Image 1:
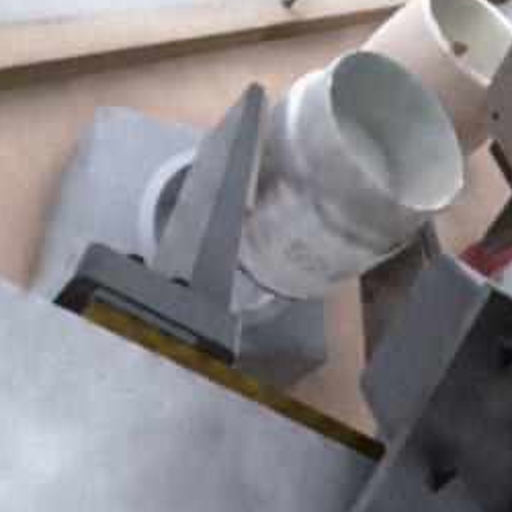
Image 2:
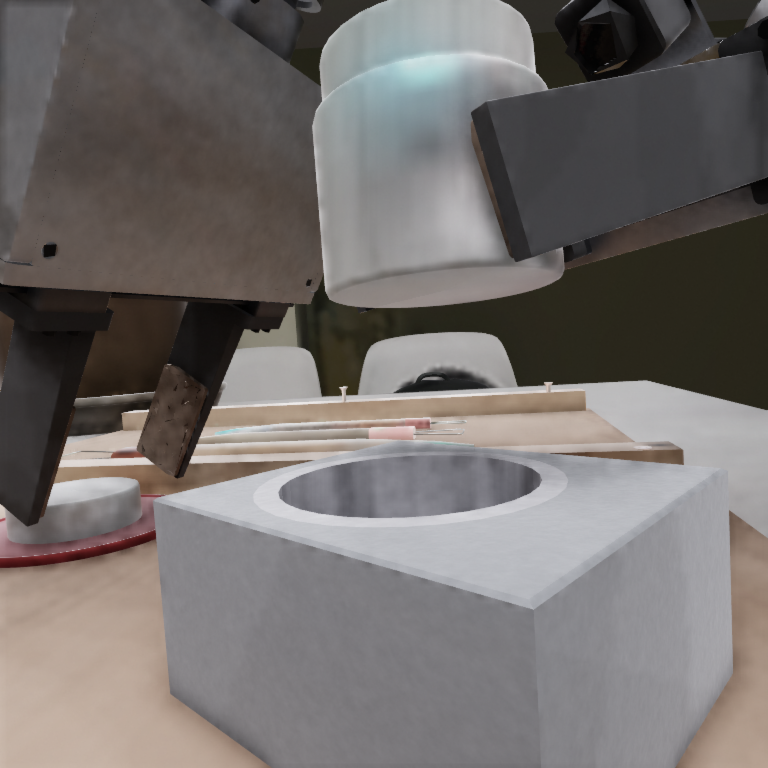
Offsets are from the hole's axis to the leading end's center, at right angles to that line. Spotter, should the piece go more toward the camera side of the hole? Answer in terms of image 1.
No

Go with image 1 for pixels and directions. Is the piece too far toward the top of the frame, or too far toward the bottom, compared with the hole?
Too far toward the bottom

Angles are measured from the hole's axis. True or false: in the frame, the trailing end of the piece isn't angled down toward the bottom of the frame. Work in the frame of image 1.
False

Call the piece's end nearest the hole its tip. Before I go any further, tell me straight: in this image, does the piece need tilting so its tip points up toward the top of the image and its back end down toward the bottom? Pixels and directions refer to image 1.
No

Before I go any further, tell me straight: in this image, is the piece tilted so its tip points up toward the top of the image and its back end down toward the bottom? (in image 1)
Yes
